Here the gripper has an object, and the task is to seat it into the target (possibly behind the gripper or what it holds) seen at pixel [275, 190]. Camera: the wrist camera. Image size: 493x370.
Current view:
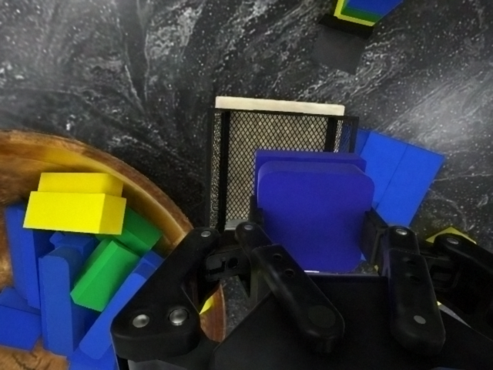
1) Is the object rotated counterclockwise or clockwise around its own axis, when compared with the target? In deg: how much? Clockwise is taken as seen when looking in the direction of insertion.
Counterclockwise, 1°
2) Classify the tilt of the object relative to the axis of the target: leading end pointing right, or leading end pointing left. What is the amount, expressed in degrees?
Left, 1°
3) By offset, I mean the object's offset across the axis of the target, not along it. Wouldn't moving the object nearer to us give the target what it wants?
Yes
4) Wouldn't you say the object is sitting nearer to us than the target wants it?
No
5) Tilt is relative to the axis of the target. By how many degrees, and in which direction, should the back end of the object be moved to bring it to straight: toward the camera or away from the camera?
6°, toward the camera
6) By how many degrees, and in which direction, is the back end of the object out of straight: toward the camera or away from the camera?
6°, away from the camera
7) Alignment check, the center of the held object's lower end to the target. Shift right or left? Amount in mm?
Left, 16 mm
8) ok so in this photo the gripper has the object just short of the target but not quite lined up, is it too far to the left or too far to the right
too far to the right
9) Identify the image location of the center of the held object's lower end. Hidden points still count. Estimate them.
[301, 197]
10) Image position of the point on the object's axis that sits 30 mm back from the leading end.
[308, 217]
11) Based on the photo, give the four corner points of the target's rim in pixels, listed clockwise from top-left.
[212, 109], [354, 118], [332, 263], [208, 252]
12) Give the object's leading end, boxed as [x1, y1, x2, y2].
[251, 149, 356, 240]
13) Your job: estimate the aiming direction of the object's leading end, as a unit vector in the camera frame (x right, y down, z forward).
[0.03, -0.35, 0.94]
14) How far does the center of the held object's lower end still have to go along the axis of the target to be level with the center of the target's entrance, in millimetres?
Unclear from this far: about 1 to 23 mm. A closer look would help.
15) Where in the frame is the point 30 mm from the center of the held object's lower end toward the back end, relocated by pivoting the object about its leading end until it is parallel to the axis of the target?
[307, 213]
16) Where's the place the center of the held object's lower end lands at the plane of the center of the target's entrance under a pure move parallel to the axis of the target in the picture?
[299, 193]
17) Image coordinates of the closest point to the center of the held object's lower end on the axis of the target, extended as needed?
[275, 194]
